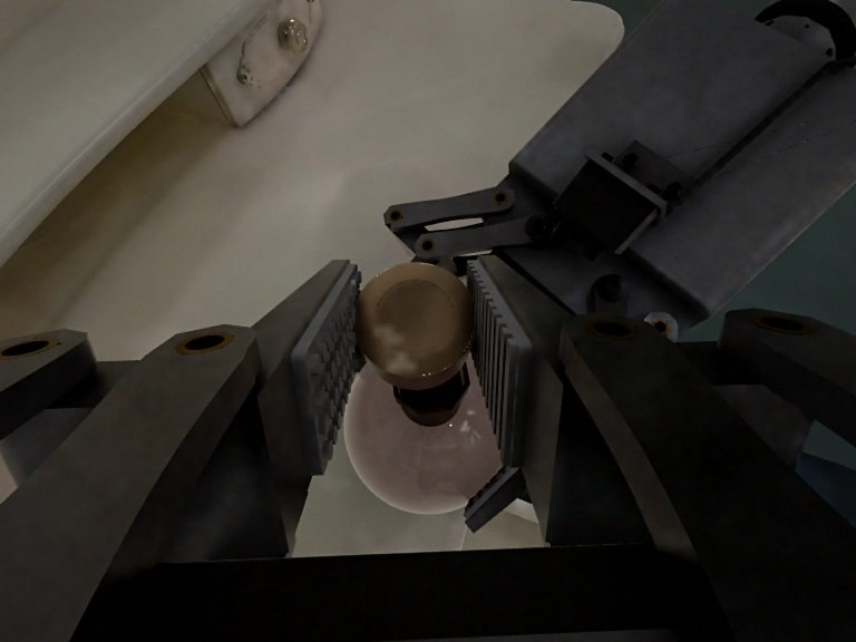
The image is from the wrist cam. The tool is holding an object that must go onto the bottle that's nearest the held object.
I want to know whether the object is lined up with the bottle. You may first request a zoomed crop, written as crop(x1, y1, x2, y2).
crop(350, 250, 570, 470)
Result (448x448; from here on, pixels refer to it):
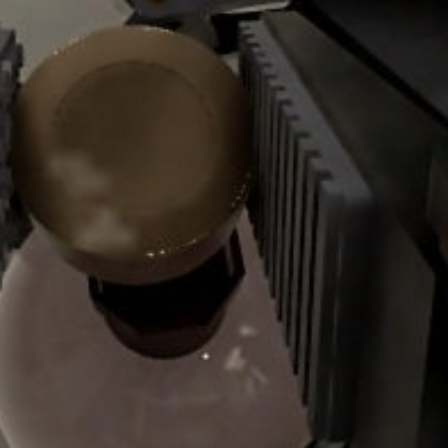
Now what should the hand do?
Move the object 3.1 mm right and 6.8 mm towards the camera. Then slide it straight on.
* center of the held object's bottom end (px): [135, 175]
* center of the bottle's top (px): [163, 252]
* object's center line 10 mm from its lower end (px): [133, 148]
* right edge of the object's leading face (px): [247, 168]
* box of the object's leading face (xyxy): [23, 74, 247, 286]
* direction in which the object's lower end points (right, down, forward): [0.00, 0.36, 0.93]
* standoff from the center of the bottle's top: 14.3 mm
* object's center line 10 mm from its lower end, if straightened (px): [132, 145]
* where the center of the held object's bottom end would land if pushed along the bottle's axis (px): [139, 209]
